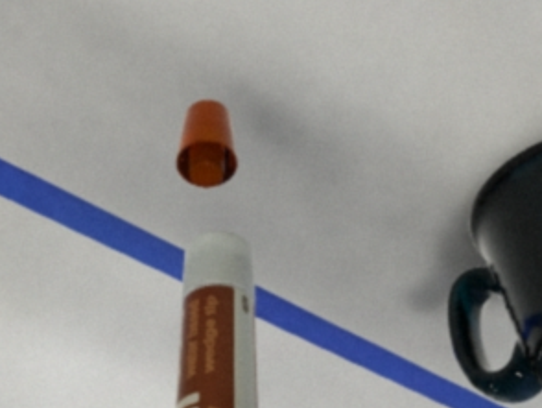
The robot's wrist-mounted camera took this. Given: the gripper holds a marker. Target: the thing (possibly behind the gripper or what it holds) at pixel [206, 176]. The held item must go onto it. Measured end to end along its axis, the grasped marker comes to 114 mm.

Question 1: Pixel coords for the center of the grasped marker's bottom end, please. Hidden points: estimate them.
[219, 254]
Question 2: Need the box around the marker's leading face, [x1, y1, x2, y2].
[184, 230, 253, 277]
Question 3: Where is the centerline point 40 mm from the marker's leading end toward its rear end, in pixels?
[216, 392]
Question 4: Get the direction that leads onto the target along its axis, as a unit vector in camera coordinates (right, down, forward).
[0.02, -0.69, 0.72]
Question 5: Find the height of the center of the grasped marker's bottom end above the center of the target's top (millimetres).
33 mm
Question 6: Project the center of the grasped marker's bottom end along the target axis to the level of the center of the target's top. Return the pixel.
[219, 170]
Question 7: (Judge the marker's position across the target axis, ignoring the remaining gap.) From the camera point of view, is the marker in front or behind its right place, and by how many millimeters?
In front, 2 mm
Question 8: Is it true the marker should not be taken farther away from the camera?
No
